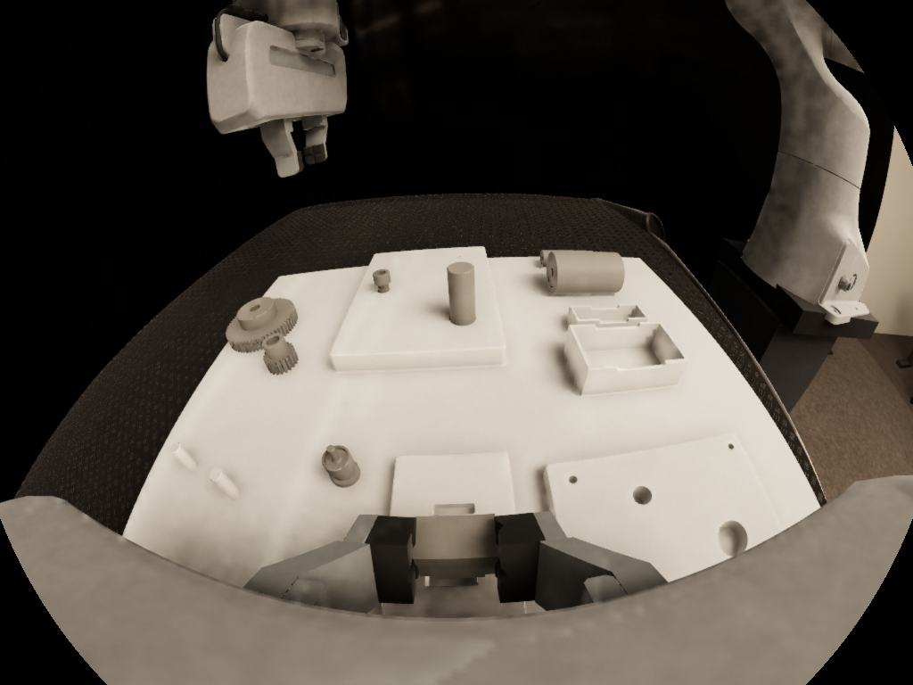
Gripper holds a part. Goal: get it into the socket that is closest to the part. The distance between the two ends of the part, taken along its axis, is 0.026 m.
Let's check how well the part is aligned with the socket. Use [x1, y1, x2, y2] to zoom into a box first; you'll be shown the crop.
[390, 510, 510, 630]
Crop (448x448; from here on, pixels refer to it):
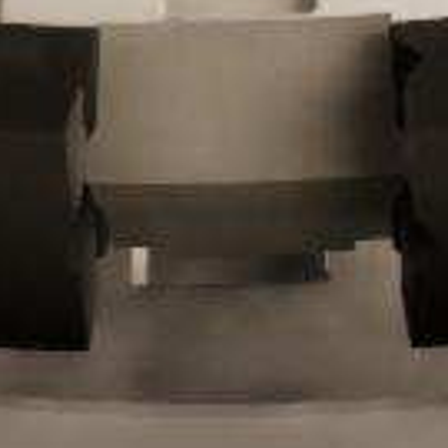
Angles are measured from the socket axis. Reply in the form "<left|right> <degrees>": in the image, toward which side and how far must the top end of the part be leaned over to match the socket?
left 2
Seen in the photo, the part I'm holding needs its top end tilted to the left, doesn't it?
Yes
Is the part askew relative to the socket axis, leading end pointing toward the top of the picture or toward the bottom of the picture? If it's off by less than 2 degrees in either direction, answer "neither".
down
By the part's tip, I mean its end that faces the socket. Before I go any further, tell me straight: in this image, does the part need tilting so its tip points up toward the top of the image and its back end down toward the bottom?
Yes
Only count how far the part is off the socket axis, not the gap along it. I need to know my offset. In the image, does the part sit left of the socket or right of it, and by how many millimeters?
Right of it, 3.1 mm
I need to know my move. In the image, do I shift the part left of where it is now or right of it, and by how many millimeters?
Left of it, 3.1 mm
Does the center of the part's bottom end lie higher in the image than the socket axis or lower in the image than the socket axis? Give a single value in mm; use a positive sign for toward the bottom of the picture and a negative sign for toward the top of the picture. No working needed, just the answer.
+1.4
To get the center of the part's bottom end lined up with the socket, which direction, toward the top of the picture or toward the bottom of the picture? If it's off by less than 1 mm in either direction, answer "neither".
up
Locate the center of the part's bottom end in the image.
[252, 211]
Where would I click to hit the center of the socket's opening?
[229, 236]
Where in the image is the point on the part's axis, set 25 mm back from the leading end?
[244, 103]
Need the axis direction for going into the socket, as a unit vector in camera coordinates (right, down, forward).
[0.05, 0.78, 0.62]
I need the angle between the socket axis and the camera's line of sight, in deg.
13 degrees
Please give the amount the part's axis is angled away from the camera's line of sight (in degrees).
18 degrees
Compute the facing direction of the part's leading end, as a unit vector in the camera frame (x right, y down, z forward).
[0.02, 0.83, 0.56]
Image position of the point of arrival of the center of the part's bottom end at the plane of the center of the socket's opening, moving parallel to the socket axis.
[261, 249]
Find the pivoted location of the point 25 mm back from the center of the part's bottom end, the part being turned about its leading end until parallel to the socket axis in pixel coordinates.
[233, 128]
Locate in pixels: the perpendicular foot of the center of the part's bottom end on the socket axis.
[216, 196]
